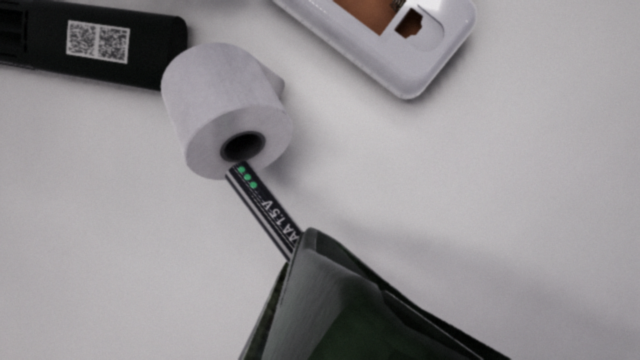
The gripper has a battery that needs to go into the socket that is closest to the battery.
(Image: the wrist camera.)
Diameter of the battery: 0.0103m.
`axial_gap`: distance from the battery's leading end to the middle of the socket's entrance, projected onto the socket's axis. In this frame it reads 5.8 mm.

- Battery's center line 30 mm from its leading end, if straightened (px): (268, 242)
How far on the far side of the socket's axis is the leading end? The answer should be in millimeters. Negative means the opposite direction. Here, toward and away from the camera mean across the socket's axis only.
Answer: 2.7
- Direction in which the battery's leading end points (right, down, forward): [-0.63, -0.75, 0.21]
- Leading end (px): (236, 169)
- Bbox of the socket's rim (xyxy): [224, 133, 261, 159]
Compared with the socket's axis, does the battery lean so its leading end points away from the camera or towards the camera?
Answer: Towards
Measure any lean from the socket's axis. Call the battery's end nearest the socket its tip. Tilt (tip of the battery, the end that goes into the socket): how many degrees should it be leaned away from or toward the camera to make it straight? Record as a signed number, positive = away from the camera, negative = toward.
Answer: 9°
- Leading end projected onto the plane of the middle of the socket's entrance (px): (231, 157)
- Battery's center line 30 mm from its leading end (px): (286, 234)
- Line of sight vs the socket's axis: 54 deg
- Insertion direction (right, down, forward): [-0.46, -0.80, 0.40]
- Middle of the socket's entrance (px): (243, 147)
